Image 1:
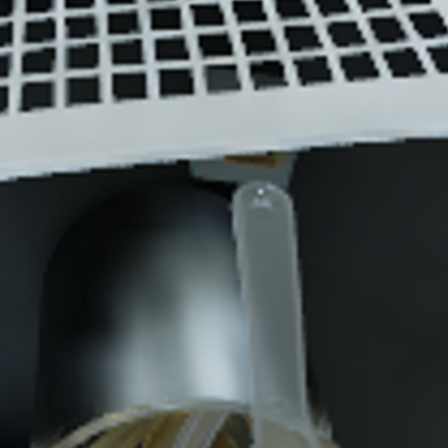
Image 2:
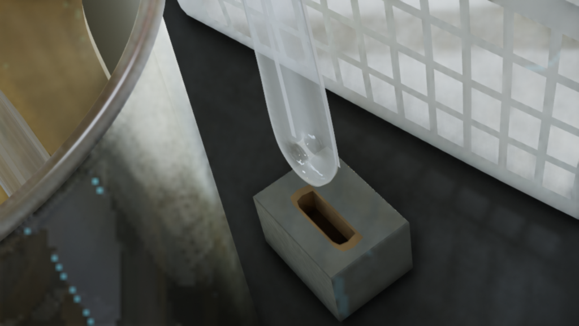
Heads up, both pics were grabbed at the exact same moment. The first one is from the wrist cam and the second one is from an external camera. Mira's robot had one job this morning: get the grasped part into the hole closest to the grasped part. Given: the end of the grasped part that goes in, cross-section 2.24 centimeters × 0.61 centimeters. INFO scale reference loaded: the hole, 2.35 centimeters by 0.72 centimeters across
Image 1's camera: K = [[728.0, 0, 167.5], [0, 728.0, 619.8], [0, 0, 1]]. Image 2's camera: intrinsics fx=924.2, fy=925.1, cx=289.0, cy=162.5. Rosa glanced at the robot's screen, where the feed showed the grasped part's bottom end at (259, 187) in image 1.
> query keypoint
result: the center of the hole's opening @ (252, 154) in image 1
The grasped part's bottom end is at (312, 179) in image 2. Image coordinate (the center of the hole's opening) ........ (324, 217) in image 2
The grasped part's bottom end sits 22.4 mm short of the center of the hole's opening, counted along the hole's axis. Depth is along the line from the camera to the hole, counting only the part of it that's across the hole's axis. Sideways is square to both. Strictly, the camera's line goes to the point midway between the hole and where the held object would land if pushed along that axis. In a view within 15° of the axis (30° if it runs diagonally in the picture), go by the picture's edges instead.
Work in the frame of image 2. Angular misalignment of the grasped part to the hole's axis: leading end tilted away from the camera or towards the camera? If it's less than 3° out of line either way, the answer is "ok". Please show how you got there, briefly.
Leading end at (312, 179)
50 mm back along its center line: (283, 46)
If it were straight, that would be at (287, 60)
The difference has a component of 16.0 px away from the camera
At about 2.77 px/mm, that's 16.0 / 2.77 = 5.8 mm
Its back end leans asin(5.8 / 50) = 7° that way, so its leading end points towards the camera
Answer: towards
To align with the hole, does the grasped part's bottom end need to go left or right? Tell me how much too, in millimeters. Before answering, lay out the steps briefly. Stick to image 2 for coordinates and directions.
Leading end at (312, 179), hole at (324, 217)
Gap along the axis ≈ 22.4 mm
Pushed straight in, it lands at (321, 221)
Its miss has a component of 4.4 px left
Scale that way ≈ 3.18 px/mm
Offset = 4.4 / 3.18 = 1.4 mm
Answer: right, 1.4 mm
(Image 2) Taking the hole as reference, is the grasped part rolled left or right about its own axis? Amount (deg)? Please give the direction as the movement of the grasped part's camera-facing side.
right, 6°
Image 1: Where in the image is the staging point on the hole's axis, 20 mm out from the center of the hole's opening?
(258, 179)
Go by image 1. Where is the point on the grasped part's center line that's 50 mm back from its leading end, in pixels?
(267, 252)
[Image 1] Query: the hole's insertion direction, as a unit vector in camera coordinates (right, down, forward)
[-0.08, -0.85, 0.52]
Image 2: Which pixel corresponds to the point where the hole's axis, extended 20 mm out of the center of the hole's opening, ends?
(316, 179)
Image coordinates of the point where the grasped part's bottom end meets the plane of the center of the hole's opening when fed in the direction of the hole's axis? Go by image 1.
(252, 159)
